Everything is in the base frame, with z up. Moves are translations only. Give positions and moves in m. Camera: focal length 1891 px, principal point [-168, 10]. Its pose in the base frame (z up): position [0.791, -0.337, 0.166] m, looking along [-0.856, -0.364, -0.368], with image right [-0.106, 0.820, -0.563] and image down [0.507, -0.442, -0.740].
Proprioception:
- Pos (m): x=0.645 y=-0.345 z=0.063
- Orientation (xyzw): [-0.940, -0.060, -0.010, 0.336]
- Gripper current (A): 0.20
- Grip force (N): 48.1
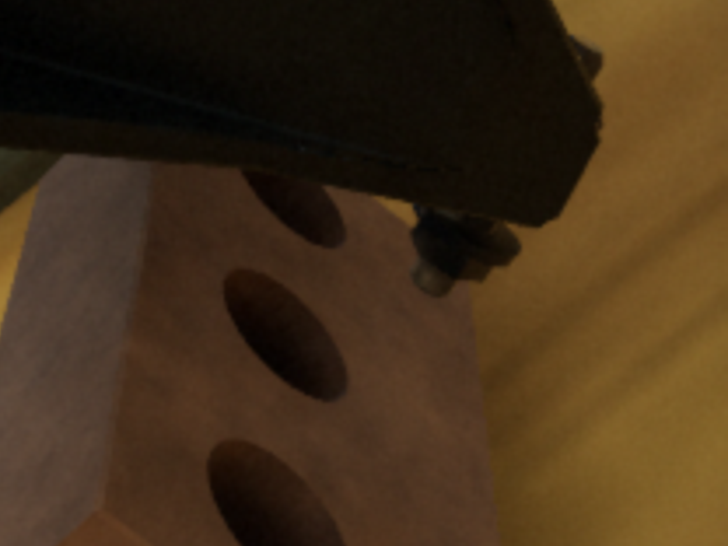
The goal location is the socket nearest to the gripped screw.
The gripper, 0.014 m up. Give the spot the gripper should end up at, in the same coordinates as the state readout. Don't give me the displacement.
x=0.645 y=-0.345 z=0.077
